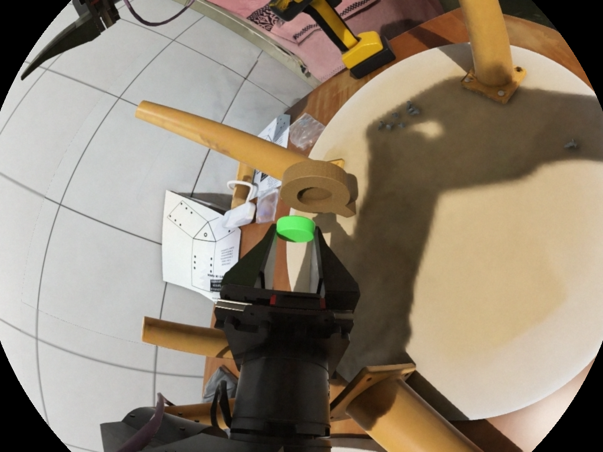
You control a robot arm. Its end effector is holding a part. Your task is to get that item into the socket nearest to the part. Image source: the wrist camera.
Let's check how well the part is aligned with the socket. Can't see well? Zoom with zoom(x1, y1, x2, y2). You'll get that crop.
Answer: zoom(250, 160, 370, 280)
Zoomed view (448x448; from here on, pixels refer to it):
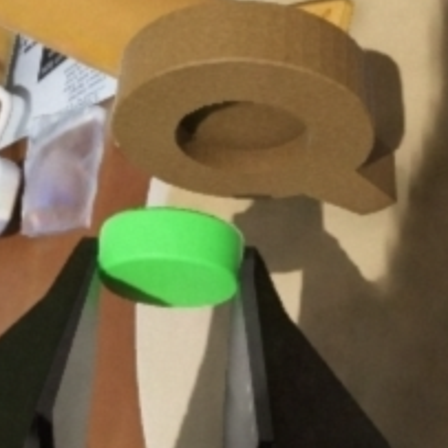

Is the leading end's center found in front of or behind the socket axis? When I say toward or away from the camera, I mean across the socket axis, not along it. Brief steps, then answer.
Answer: Leading end at (172, 238), socket at (242, 139)
Gap along the axis ≈ 31.0 mm
Pushed straight in, it lands at (182, 125)
Its miss has a component of 9.8 px toward the viewer
Scale that way ≈ 2.11 px/mm
Offset = 9.8 / 2.11 = 4.6 mm
Final answer: In front

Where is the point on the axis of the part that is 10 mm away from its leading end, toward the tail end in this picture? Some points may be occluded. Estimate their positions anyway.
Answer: (168, 278)

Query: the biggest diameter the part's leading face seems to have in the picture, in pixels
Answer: 143 px

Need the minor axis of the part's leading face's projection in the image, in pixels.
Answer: 57 px

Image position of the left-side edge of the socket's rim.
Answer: (174, 135)

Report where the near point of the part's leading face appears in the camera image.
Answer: (171, 207)

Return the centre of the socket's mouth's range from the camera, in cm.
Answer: 21.1 cm

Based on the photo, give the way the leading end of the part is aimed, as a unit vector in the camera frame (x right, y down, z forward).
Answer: [0.06, -0.92, 0.39]

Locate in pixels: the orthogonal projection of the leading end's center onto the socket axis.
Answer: (237, 250)
